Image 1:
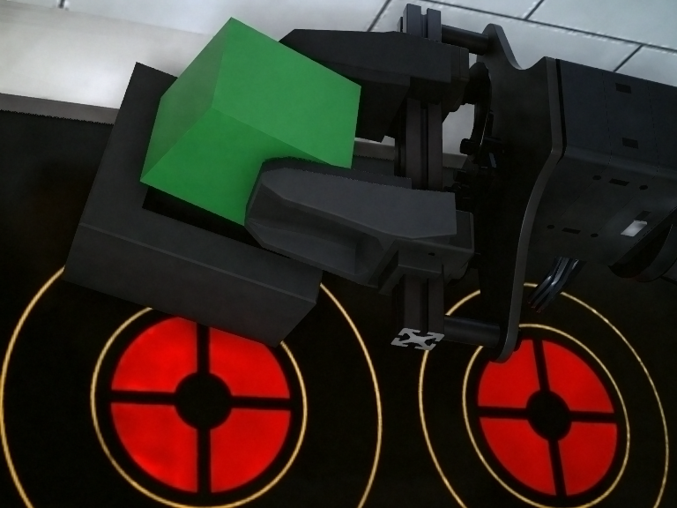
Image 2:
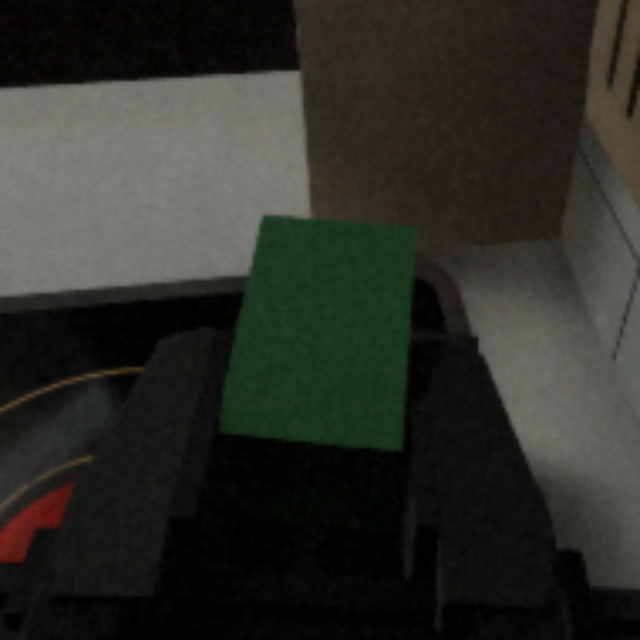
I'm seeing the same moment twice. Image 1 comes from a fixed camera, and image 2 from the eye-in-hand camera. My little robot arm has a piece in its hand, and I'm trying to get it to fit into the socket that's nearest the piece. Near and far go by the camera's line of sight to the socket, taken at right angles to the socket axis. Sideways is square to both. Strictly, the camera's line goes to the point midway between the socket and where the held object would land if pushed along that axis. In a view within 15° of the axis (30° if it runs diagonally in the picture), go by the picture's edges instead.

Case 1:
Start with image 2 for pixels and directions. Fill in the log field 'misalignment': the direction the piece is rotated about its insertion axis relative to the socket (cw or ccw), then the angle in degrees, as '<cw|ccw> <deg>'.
ccw 3
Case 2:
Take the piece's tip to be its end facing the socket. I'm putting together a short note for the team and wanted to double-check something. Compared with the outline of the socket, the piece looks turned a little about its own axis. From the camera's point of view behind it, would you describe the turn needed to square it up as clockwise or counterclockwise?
Clockwise
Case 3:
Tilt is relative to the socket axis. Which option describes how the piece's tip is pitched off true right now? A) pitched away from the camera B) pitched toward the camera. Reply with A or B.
A
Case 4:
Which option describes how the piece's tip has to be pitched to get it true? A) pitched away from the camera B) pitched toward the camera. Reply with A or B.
B
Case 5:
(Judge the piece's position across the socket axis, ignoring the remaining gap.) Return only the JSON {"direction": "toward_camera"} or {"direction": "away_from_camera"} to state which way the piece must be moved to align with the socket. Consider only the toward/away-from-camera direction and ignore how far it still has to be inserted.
{"direction": "toward_camera"}
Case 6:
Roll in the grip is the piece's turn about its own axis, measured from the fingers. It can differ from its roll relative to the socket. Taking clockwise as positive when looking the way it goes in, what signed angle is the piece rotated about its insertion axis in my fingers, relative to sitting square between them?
4°
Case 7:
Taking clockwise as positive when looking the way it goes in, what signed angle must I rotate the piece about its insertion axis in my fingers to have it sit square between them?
-4°
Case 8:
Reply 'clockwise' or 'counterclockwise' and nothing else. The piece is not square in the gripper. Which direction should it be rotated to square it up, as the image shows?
counterclockwise
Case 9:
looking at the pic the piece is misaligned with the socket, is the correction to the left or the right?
to the left
